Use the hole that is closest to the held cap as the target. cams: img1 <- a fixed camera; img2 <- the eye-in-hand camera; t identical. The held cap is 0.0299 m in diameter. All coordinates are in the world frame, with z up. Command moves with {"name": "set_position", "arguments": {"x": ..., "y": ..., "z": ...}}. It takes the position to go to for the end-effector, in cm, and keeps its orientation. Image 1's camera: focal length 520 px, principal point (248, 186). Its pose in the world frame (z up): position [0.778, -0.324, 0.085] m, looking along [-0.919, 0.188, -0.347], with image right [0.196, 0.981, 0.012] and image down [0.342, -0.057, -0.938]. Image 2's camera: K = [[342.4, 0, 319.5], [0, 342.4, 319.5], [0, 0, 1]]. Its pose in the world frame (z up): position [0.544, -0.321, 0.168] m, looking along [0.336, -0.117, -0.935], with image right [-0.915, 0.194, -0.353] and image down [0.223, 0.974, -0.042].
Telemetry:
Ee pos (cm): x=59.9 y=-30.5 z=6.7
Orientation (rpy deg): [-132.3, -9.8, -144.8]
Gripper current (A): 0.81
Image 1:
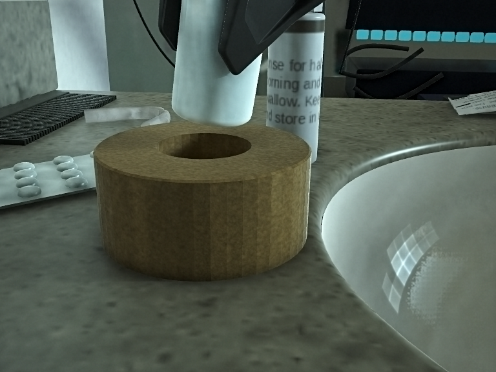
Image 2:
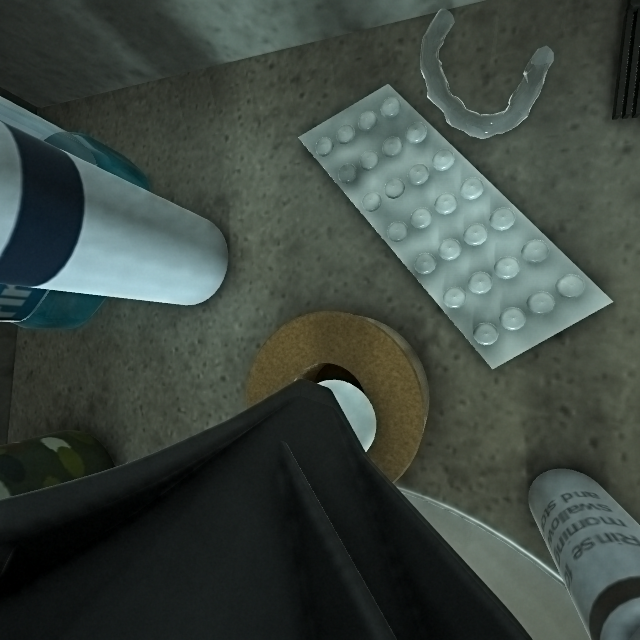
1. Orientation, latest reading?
[-132.3, -9.8, -144.8]
